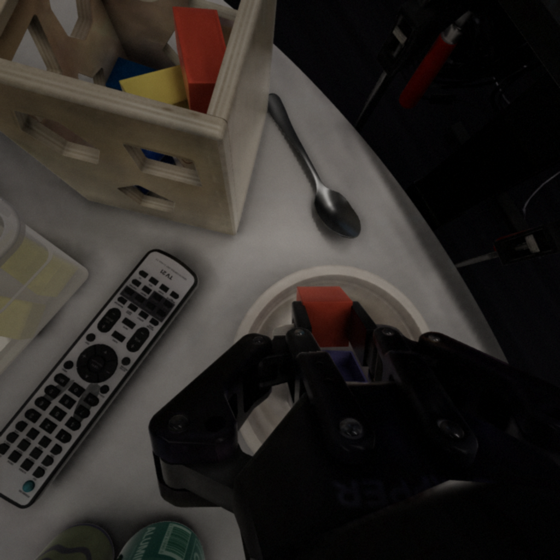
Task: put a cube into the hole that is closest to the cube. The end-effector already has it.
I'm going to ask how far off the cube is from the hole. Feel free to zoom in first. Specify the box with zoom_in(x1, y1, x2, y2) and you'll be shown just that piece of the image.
zoom_in(240, 270, 380, 410)
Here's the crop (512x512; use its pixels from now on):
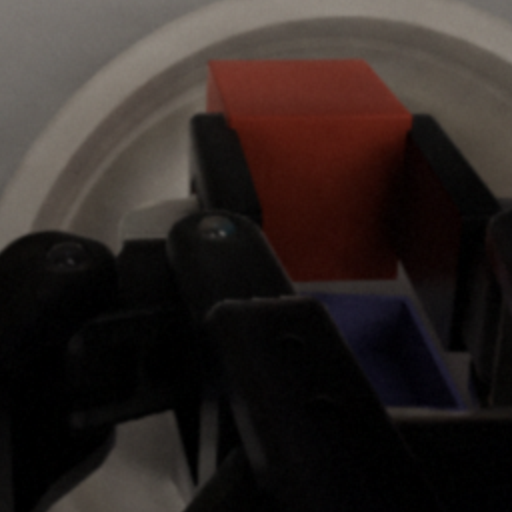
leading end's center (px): (293, 241)
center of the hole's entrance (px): (349, 347)
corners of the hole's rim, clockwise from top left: (254, 294), (403, 300), (459, 407), (285, 403)
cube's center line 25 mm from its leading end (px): (300, 109)
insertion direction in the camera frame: [-0.09, 0.93, 0.35]
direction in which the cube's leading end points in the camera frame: [-0.01, 0.96, 0.27]
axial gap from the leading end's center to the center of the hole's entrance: 19.8 mm
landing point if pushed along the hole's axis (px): (277, 333)
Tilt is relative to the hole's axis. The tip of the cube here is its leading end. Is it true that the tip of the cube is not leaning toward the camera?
No
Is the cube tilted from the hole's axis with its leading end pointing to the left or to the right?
right
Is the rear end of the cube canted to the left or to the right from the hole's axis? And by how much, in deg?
left, 6.1°
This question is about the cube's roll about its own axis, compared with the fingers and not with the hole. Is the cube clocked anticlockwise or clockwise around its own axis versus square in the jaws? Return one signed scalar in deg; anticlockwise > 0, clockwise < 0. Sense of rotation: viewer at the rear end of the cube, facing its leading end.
+1.1
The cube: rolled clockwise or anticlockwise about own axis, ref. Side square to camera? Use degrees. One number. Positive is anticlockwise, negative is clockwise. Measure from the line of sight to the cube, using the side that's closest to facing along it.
+12.6
